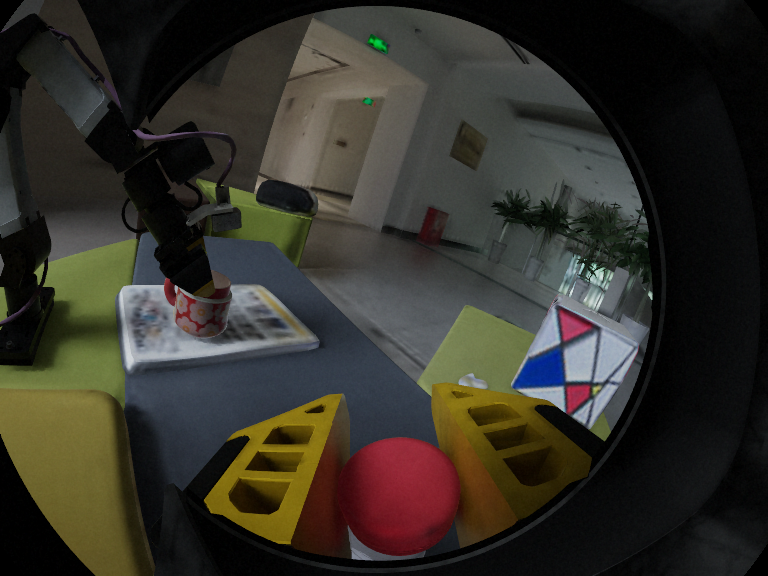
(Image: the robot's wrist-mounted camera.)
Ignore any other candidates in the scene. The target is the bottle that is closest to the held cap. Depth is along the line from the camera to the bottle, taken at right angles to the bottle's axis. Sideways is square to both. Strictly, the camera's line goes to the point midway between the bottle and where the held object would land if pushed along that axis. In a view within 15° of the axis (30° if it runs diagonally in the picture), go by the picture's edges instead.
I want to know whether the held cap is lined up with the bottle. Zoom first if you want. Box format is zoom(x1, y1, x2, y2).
zoom(320, 376, 520, 576)
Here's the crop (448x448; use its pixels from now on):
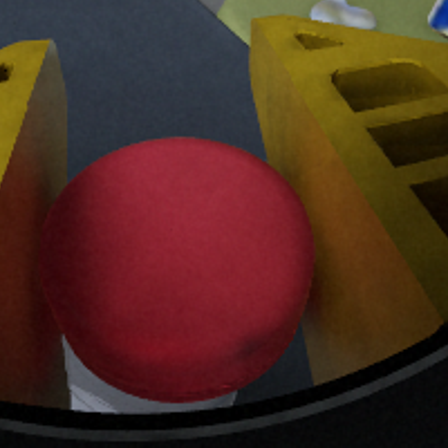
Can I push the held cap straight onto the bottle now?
No. Tilt the held cap's back end 14.5° right and 18.2° away from the camera, pivoting on its lower end. Then slide it straight on.
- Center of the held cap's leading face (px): (180, 294)
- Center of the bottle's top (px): (163, 318)
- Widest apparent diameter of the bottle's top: 207 px
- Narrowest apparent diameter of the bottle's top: 162 px
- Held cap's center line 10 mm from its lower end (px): (177, 261)
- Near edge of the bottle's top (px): (109, 390)
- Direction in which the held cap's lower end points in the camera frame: [0.07, 0.89, 0.44]
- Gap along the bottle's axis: 7 mm
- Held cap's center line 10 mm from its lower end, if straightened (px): (208, 253)
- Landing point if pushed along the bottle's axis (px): (162, 319)
